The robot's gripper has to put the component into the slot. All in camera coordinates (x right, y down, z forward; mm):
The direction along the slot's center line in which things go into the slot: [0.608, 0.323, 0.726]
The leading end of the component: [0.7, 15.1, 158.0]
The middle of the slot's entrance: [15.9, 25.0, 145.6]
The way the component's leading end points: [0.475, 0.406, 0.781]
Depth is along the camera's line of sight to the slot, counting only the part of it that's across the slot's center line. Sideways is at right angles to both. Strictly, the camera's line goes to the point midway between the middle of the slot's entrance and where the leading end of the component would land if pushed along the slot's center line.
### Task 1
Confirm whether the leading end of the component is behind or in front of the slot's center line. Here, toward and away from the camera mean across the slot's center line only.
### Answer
Behind
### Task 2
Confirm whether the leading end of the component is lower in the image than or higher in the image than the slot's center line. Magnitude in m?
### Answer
0.005 m higher
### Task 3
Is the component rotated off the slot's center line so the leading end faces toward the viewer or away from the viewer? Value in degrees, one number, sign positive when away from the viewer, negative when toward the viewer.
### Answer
7
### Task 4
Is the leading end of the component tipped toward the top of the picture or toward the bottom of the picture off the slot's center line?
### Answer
Down
